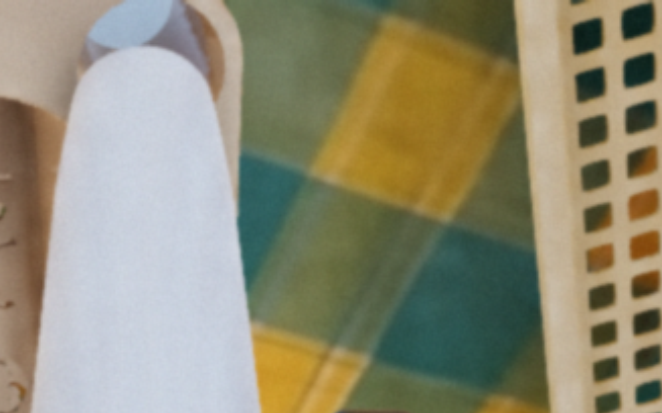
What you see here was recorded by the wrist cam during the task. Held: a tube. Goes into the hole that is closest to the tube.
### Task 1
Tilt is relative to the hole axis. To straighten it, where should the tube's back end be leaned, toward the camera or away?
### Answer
It should be leaned toward the camera.
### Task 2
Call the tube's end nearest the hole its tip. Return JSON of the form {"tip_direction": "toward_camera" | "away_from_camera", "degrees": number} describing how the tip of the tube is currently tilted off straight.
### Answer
{"tip_direction": "toward_camera", "degrees": 6}
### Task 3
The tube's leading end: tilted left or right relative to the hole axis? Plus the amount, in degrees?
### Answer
Right, 8°
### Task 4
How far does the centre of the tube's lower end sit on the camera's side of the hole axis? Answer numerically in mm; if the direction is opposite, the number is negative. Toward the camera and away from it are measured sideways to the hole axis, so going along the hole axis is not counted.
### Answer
-1.6
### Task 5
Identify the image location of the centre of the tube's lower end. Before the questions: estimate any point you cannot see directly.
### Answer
(142, 111)
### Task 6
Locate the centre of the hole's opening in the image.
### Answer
(151, 71)
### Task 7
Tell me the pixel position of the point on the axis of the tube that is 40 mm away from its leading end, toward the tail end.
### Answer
(144, 348)
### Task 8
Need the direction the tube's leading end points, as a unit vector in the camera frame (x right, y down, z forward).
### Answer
[-0.01, -0.67, 0.74]
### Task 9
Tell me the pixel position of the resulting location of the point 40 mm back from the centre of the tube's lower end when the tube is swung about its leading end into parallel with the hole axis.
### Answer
(199, 288)
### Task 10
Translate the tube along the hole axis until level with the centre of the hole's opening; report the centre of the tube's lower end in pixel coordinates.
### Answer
(136, 92)
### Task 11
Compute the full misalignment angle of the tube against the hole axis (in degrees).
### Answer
10°
